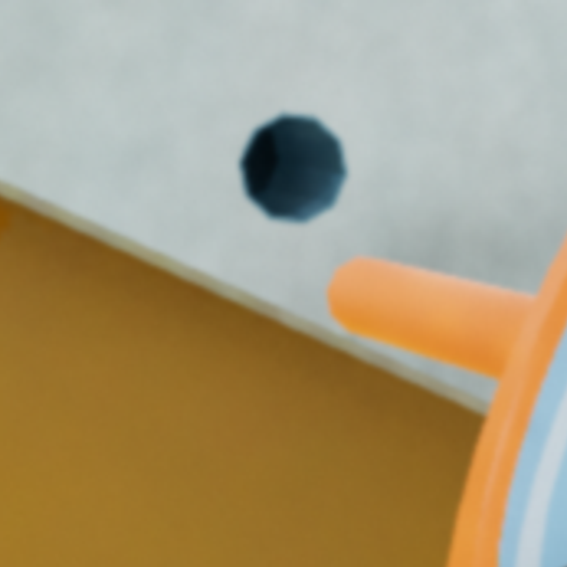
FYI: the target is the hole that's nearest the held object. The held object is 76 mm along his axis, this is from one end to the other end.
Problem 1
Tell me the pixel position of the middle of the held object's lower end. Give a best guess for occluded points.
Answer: (358, 293)

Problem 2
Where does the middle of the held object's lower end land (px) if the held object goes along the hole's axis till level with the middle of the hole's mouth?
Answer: (310, 279)

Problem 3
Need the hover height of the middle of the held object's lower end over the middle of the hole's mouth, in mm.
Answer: 10

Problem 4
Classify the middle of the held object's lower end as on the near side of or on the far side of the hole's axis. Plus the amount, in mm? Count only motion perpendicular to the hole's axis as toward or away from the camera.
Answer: 3 mm to the far side

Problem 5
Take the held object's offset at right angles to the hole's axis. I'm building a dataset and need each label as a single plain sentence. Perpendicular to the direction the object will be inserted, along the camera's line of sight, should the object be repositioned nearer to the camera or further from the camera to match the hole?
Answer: It should be repositioned nearer to the camera.

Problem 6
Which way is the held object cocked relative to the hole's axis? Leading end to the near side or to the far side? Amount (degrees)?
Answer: 0.4 degrees to the far side

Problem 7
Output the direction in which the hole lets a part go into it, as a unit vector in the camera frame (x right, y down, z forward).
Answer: [-0.25, -0.06, 0.97]

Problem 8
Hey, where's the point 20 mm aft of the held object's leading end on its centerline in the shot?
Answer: (471, 325)

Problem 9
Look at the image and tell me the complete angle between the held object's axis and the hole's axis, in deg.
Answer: 0.6
